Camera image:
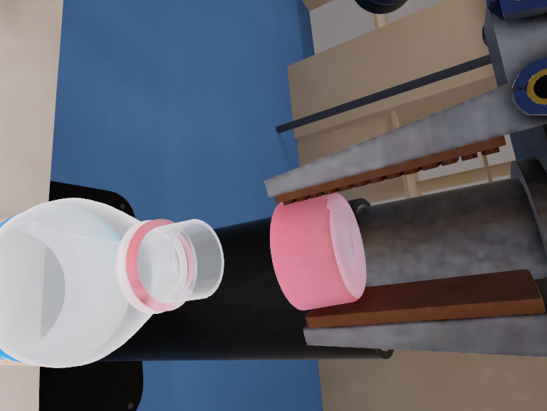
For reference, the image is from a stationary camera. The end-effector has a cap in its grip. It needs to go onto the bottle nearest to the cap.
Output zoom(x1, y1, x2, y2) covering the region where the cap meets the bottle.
zoom(140, 131, 420, 411)
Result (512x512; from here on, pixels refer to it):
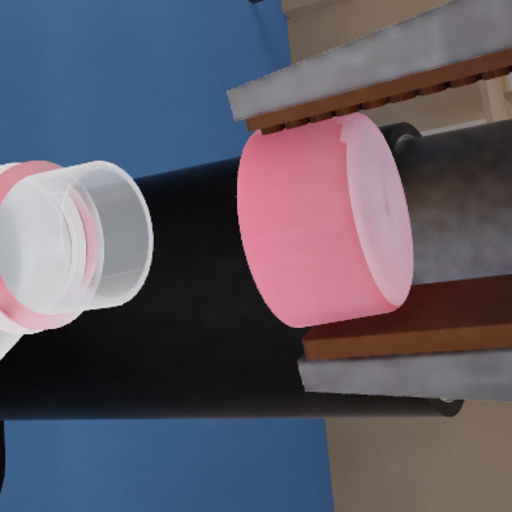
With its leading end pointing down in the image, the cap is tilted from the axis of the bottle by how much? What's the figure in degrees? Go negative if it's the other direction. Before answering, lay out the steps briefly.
Leading end at (283,225)
10 mm back along its center line: (342,214)
If it were straight, that would be at (341,216)
The difference has a component of 1.7 px up in the image
At about 6.6 px/mm, that's 1.7 / 6.6 = 0.3 mm
Its rear end leans asin(0.3 / 10) = 2° that way, so its leading end points down in the image
Final answer: 2
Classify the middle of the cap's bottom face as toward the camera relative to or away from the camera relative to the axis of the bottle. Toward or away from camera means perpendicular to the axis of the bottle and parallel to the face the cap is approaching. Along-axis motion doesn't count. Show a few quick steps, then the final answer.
Leading end at (283,225), bottle at (108,232)
Gap along the axis ≈ 33.2 mm
Pushed straight on, it lands at (121,250)
Its miss has a component of 9.6 px away from the camera
Scale that way ≈ 3.6 px/mm
Offset = 9.6 / 3.6 = 2.7 mm
Final answer: Away
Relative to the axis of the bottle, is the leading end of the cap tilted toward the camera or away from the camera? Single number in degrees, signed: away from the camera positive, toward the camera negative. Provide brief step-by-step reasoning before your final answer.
If it were straight, the cap would be seen about 64° from end-on
It's seen about 67° from end-on
Its rear end leans 67 - 64 = 3° away from the camera, so its leading end points toward the camera
Final answer: -3
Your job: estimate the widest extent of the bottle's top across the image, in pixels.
147 px
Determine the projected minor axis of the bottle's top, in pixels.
96 px
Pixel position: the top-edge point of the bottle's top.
(99,160)
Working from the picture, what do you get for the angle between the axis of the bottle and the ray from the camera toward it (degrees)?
50°
